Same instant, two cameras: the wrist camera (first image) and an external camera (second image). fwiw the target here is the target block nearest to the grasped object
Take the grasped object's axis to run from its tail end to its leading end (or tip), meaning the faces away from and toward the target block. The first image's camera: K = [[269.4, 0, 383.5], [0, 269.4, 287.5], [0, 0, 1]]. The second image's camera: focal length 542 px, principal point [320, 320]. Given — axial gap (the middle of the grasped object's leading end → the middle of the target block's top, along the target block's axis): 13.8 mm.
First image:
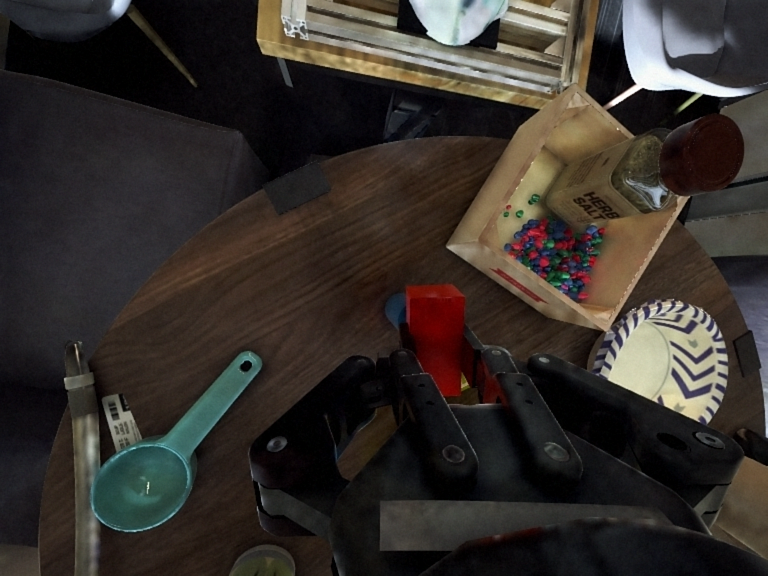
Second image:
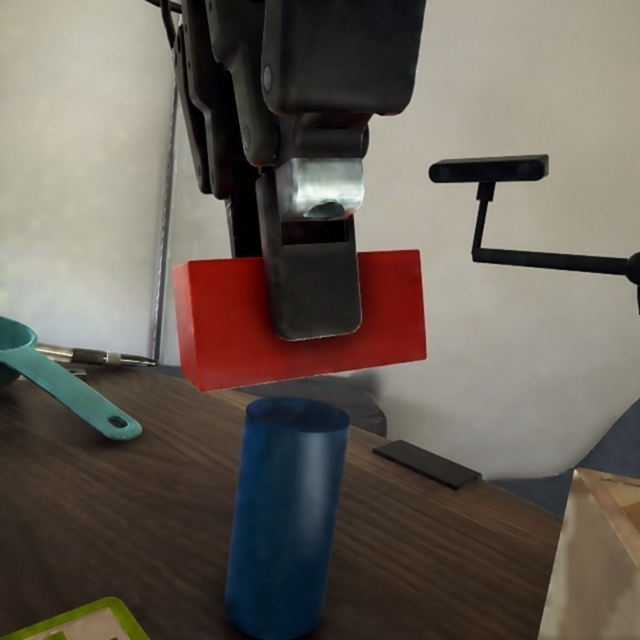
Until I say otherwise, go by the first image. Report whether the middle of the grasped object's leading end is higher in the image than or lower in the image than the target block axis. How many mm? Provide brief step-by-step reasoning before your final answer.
Leading end at [428, 328], target block at [417, 322]
Gap along the axis ≈ 13.8 mm
Pushed straight on, it lands at [422, 324]
Its miss has a component of 2.4 px down in the image
Scale that way ≈ 1.39 px/mm
Offset = 2.4 / 1.39 = 1.7 mm
Final answer: 1.7 mm lower
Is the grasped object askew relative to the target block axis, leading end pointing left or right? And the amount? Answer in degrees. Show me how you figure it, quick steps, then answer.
Leading end at [428, 328]
20 mm back along its center line: [434, 342]
If it were straight, that would be at [439, 336]
The difference has a component of 4.6 px left
At about 1.64 px/mm, that's 4.6 / 1.64 = 2.8 mm
Its tail end leans asin(2.8 / 20) = 8° that way, so its leading end points right
Final answer: 8° right
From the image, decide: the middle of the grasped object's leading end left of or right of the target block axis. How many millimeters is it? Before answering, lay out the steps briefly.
Leading end at [428, 328], target block at [417, 322]
Gap along the axis ≈ 13.8 mm
Pushed straight on, it lands at [422, 324]
Its miss has a component of 4.7 px right
Scale that way ≈ 1.37 px/mm
Offset = 4.7 / 1.37 = 3.4 mm
Final answer: 3.4 mm right
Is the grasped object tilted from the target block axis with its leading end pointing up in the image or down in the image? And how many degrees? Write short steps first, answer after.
Leading end at [428, 328]
20 mm back along its center line: [434, 342]
If it were straight, that would be at [439, 336]
The difference has a component of 5.3 px down in the image
At about 1.67 px/mm, that's 5.3 / 1.67 = 3.2 mm
Its tail end leans asin(3.2 / 20) = 9° that way, so its leading end points up in the image
Final answer: 9° up
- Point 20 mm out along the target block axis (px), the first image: [426, 328]
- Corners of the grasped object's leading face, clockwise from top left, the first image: [405, 285], [452, 283], [449, 369], [406, 370]
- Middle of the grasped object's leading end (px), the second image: [302, 367]
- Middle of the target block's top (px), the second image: [298, 412]
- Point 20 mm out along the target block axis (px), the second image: [307, 342]
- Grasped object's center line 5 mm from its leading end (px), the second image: [301, 349]
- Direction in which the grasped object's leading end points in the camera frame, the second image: [0.07, 0.99, 0.08]
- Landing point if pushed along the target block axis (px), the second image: [296, 416]
